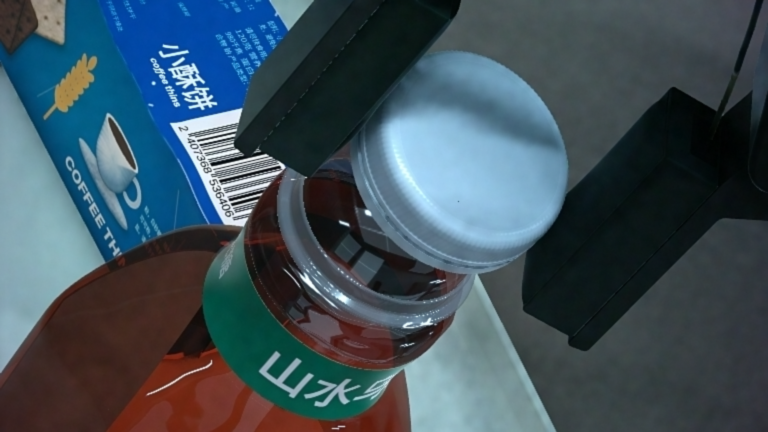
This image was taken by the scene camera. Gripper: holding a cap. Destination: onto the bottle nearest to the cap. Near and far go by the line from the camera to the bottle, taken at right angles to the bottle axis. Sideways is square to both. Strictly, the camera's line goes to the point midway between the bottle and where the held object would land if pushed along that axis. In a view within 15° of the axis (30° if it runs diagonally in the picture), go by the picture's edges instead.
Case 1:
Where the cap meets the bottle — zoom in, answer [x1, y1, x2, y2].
[250, 0, 640, 390]
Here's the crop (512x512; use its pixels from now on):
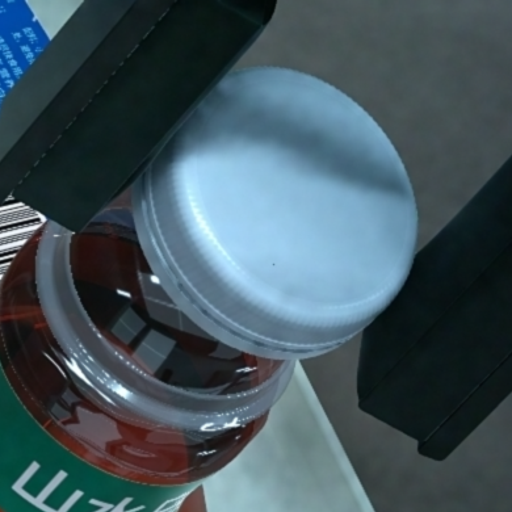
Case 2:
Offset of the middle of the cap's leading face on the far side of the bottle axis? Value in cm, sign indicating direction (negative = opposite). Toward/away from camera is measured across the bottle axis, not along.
0.22
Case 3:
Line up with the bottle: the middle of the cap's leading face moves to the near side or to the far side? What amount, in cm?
0.22 cm to the near side
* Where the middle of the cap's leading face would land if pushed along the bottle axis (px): (235, 252)
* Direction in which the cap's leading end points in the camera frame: [-0.48, 0.38, 0.79]
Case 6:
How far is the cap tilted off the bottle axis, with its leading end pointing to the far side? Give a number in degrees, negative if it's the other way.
7
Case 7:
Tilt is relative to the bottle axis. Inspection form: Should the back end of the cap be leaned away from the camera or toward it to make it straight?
The back end should be leaned 7° away from the camera.
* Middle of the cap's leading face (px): (259, 225)
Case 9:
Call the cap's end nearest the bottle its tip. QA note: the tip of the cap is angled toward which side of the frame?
Left
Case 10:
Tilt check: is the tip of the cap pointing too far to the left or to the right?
left
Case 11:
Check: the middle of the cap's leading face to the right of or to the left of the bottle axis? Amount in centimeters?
0.26 cm right
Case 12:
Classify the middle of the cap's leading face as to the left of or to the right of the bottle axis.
Right
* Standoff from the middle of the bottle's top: 0.71 cm
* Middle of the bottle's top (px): (214, 249)
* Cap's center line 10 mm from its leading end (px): (295, 196)
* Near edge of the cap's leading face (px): (181, 312)
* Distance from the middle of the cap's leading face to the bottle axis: 0.34 cm
